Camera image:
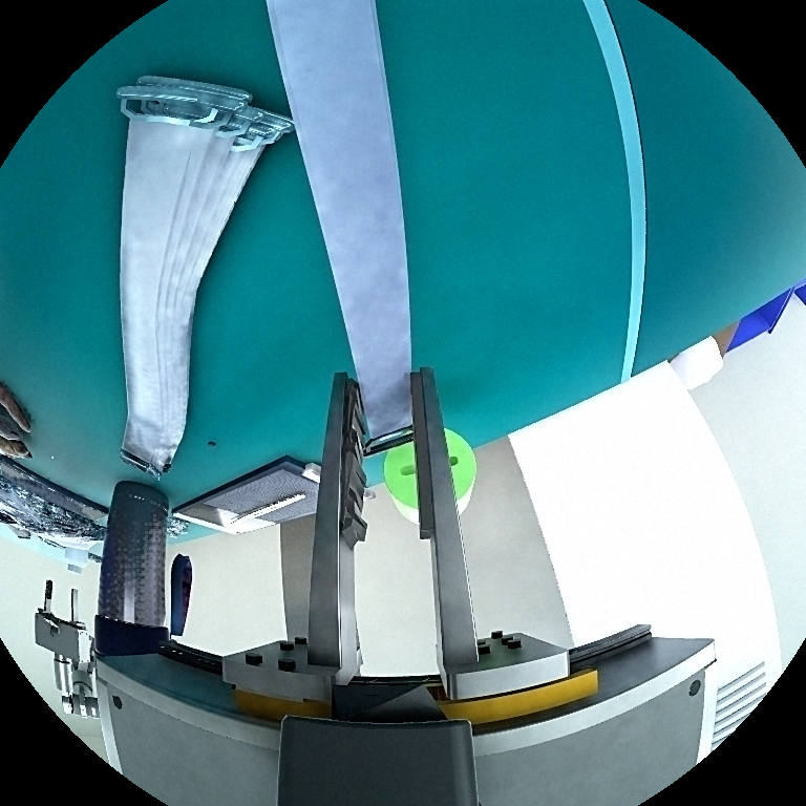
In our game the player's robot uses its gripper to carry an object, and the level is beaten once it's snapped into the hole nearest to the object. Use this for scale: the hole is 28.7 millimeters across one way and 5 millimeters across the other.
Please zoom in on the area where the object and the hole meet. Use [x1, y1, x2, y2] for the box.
[230, 200, 540, 510]
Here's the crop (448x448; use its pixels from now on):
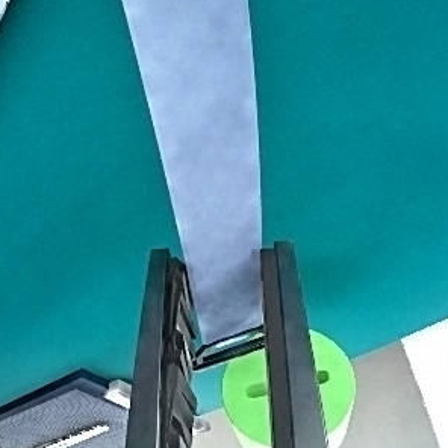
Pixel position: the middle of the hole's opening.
[287, 384]
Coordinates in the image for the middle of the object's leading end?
[235, 356]
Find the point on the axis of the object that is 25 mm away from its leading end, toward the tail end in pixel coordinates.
[225, 310]
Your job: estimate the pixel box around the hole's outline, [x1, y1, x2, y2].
[246, 370, 328, 397]
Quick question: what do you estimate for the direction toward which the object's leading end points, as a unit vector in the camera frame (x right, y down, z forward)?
[0.08, 0.56, 0.82]
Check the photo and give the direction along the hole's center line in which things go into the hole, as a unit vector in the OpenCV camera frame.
[0.11, 0.57, 0.81]
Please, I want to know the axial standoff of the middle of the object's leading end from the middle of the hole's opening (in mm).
24.7 mm
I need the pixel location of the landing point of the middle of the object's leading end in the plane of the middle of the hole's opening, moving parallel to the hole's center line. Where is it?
[246, 389]
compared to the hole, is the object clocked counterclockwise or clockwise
counterclockwise
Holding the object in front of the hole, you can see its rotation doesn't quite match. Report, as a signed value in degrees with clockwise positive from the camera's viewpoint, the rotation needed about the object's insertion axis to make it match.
+10.3 degrees
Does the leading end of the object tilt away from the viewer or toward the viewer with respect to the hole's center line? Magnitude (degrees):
Away, 0.9°
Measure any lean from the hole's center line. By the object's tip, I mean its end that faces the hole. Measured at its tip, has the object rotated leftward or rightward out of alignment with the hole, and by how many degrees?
Leftward, 1.8°
